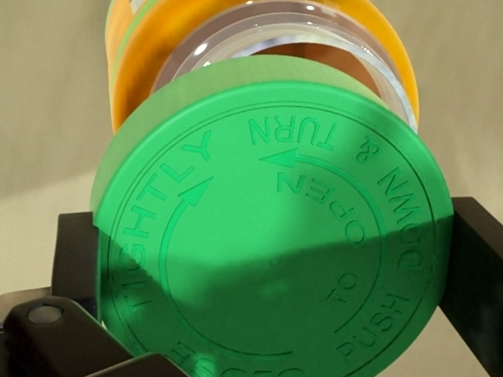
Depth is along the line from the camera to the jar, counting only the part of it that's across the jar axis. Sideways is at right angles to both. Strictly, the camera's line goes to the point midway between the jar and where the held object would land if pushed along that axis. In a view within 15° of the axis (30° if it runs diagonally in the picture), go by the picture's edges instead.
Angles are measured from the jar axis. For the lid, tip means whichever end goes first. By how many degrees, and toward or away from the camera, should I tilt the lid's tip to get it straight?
2 degrees, away from the camera.
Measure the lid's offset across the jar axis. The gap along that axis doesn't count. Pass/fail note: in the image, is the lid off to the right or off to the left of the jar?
Off to the left
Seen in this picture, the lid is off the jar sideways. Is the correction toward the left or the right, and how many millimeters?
Toward the right, 14 mm
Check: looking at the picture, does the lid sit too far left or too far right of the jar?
Too far left
